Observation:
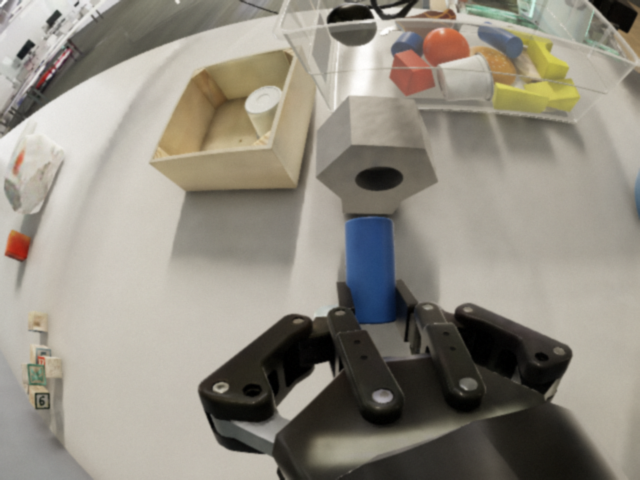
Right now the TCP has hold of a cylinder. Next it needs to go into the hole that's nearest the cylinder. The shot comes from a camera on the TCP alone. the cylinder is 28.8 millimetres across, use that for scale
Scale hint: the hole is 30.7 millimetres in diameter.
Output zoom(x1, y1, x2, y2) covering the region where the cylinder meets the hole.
zoom(220, 110, 450, 340)
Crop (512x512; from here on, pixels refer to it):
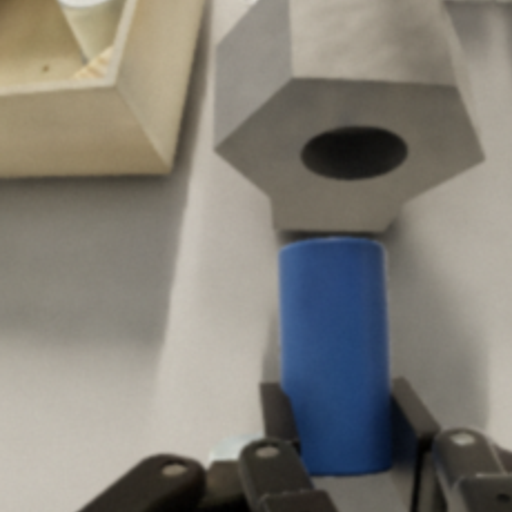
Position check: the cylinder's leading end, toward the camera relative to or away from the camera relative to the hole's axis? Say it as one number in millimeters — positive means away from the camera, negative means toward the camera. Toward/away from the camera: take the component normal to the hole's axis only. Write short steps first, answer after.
Leading end at (331, 249), hole at (354, 155)
Gap along the axis ≈ 29.3 mm
Pushed straight in, it lands at (326, 153)
Its miss has a component of 3.4 px toward the camera
Scale that way ≈ 1.76 px/mm
Offset = 3.4 / 1.76 = 1.9 mm
Answer: -1.9
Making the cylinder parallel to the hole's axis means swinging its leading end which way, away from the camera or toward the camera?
away
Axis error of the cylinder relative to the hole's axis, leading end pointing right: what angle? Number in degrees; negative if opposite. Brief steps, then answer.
Leading end at (331, 249)
50 mm back along its center line: (336, 441)
If it were straight, that would be at (336, 441)
The difference has a component of 0.1 px left
At about 3.99 px/mm, that's 0.1 / 3.99 = 0.0 mm
Its rear end leans asin(0.0 / 50) = 0° that way
Answer: 0
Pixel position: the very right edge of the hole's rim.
(407, 152)
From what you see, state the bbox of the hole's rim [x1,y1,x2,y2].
[300, 126, 407, 180]
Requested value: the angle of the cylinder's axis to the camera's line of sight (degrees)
77°
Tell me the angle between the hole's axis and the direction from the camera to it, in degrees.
60°
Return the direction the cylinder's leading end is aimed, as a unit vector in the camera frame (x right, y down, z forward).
[-0.01, -0.99, 0.16]
